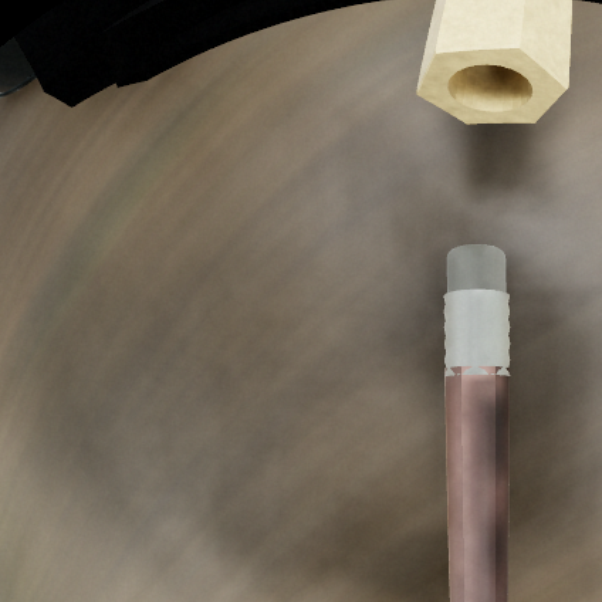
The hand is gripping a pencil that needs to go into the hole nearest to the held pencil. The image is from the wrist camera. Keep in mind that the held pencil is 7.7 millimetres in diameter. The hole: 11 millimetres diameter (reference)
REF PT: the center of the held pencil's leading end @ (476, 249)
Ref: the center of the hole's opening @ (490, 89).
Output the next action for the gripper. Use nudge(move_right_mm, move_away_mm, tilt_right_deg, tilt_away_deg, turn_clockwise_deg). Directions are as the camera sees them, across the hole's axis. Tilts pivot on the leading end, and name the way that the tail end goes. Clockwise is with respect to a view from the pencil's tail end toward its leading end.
nudge(-0.6, 0.1, -6, -6, 0)
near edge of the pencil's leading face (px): (477, 241)
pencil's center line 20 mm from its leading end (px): (477, 408)
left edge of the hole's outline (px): (447, 86)
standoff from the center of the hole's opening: 2.69 cm
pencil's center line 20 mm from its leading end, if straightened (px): (460, 407)
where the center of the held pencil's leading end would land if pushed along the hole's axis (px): (494, 89)
